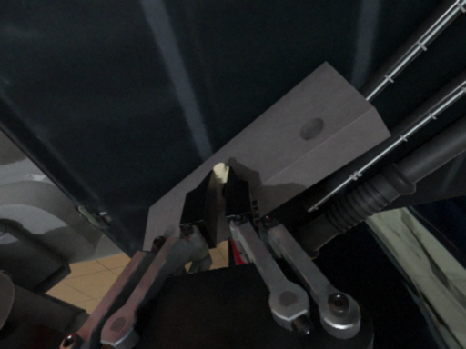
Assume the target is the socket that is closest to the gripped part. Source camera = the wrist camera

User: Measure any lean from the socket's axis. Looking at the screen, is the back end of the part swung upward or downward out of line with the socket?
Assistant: upward

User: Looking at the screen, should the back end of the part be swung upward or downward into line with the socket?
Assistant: downward

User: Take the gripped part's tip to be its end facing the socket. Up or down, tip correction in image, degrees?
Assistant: Up 21°

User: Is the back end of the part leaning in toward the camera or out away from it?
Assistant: toward

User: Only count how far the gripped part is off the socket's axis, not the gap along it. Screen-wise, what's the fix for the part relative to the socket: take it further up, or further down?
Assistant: Take it further down on the screen.
